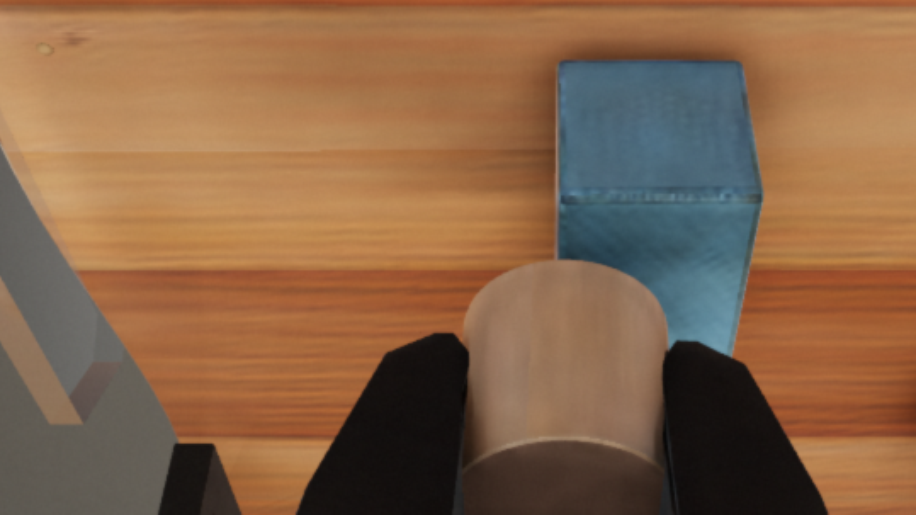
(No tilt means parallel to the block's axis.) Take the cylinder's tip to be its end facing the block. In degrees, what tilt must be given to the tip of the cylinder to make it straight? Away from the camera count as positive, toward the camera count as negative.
-6°
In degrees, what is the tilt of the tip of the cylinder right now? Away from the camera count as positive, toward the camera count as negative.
+6°
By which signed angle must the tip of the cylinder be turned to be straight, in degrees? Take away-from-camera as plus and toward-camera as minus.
-6°
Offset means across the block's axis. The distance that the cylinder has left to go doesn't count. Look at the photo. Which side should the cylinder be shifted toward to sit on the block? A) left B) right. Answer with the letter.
B
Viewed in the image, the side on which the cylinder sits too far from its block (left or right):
Left
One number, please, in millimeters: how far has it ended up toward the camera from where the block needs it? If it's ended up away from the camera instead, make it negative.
+13.1 mm
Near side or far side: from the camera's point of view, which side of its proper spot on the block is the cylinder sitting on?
Near side
